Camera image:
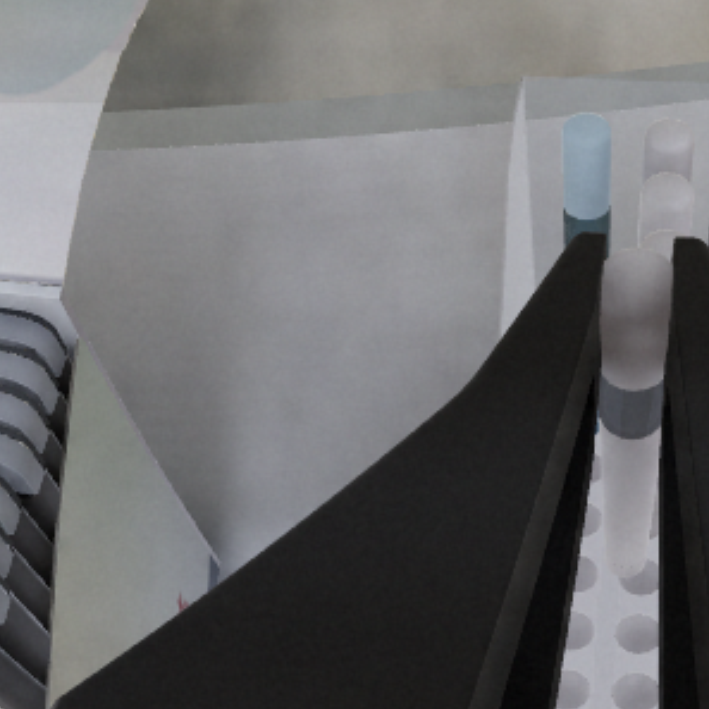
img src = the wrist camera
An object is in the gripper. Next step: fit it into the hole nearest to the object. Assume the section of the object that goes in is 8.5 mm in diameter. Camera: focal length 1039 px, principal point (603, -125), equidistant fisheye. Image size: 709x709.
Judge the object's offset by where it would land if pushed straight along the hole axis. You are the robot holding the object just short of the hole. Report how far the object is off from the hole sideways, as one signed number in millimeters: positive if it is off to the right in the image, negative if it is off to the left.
-3.5 mm
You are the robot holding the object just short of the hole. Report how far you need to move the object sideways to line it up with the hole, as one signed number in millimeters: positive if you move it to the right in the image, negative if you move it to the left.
+3.5 mm
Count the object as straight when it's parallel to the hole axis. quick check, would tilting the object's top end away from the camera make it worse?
no
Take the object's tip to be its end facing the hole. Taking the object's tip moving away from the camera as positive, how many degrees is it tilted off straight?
13°
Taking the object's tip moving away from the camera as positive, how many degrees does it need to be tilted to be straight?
-13°
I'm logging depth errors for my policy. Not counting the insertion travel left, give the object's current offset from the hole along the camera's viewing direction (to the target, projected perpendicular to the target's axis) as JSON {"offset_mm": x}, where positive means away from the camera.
{"offset_mm": 2.7}
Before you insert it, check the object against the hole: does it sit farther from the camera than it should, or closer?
Farther
